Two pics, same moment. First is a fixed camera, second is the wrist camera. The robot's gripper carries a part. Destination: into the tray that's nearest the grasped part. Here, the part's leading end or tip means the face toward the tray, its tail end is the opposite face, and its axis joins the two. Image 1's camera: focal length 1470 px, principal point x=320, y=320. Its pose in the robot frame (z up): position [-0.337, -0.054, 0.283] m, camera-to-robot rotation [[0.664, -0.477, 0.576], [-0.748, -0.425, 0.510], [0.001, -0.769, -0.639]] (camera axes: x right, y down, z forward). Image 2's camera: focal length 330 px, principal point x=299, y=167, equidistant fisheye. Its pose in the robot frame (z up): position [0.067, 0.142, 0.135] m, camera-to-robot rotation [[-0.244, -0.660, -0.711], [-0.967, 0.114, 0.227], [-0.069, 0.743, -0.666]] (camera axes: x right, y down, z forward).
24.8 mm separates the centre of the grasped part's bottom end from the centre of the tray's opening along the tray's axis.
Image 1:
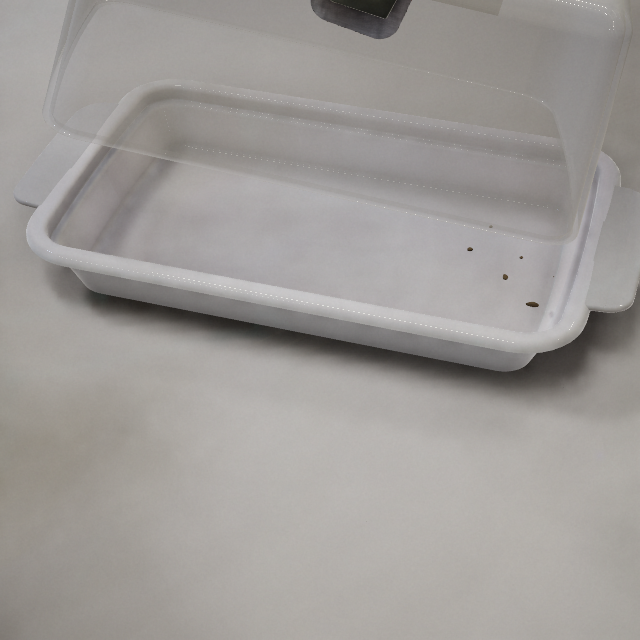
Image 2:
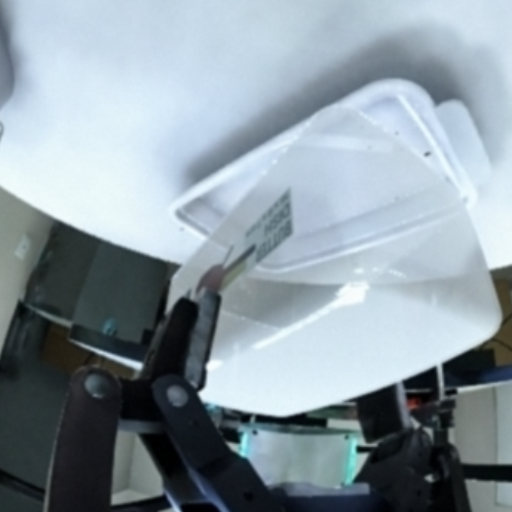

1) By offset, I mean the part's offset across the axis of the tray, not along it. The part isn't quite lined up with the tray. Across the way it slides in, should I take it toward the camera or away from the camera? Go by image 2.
toward
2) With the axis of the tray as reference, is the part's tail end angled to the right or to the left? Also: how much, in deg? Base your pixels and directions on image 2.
right, 4°
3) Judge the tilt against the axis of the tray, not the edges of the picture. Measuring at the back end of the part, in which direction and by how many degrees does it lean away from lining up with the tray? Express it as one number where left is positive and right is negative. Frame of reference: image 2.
-4°
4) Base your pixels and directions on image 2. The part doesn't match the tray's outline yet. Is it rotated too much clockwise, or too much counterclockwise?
It's rotated too much counterclockwise.
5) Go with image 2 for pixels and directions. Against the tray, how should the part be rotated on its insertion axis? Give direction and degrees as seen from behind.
Clockwise 13°
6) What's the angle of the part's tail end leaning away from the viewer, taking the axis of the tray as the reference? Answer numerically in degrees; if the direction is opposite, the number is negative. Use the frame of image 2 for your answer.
-13
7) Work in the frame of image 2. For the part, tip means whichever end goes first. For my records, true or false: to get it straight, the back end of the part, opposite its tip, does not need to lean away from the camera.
False
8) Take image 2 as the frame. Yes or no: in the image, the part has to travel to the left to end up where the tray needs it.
No
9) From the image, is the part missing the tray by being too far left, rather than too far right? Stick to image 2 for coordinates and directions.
Yes
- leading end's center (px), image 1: x=320, y=114
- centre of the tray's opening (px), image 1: x=330, y=194
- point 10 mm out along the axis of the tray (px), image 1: x=330, y=165
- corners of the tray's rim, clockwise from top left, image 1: x=148, y=79, x=611, y=153, x=561, y=339, x=27, y=238
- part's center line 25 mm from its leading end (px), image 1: x=341, y=34
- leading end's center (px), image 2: x=302, y=256
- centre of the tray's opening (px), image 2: x=313, y=213
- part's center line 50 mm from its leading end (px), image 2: x=303, y=352
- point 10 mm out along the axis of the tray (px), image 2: x=312, y=230
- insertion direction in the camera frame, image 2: [0.07, -0.74, 0.67]
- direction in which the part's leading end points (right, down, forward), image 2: [-0.01, -0.58, 0.81]
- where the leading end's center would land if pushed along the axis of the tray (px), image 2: x=305, y=214
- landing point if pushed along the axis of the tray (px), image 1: x=320, y=187
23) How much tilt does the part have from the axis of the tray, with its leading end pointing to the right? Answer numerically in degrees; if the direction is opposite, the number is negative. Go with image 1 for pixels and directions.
-13
